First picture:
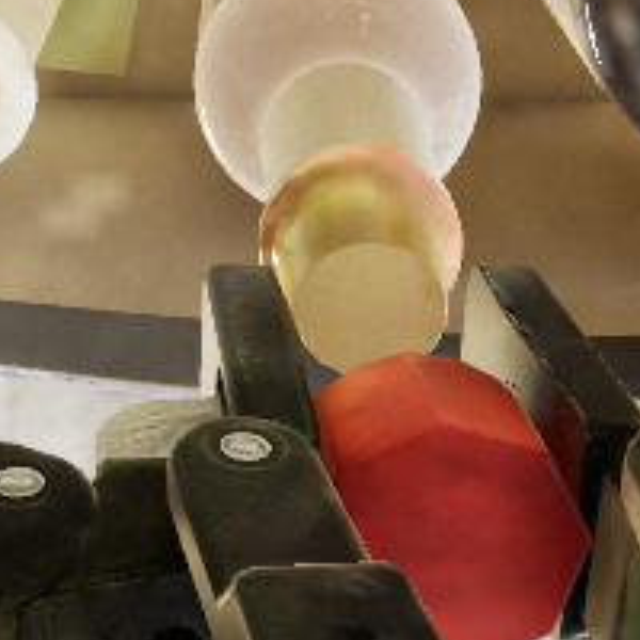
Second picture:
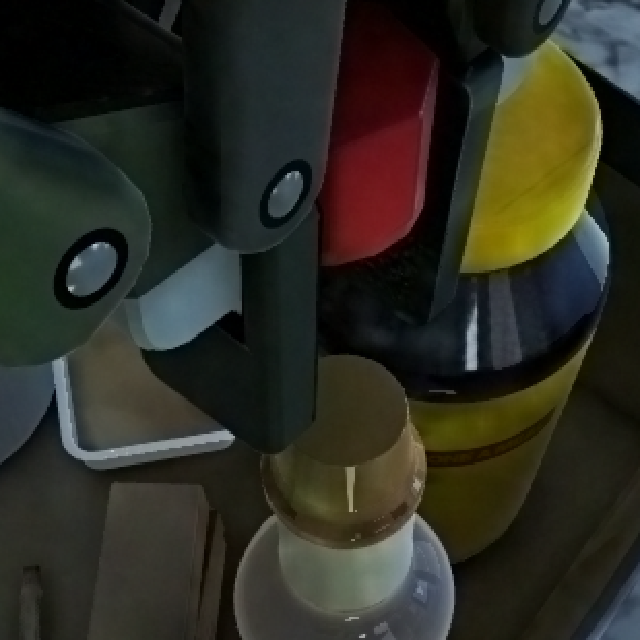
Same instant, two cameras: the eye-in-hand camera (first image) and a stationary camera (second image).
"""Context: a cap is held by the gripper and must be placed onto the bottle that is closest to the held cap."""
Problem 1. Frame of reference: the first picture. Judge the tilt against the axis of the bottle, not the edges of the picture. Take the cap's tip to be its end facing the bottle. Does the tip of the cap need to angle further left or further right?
Further right

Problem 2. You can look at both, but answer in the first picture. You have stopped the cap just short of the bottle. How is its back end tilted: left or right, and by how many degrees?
Right, 8°

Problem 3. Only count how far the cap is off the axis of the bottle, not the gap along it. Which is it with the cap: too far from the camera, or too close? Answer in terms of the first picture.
Too close to the camera, 4.5 mm.

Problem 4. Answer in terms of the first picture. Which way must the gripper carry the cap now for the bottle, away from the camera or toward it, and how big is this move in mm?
Away from the camera, 4.5 mm.

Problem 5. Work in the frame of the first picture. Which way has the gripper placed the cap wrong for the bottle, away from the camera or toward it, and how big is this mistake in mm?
Toward the camera, 4.5 mm.

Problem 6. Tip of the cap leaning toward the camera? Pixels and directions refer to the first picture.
No

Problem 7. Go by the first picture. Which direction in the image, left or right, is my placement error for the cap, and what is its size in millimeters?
Right, 1.6 mm

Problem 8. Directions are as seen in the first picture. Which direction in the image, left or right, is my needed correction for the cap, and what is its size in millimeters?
Left, 1.6 mm

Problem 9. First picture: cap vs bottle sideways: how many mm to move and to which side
1.6 mm, left
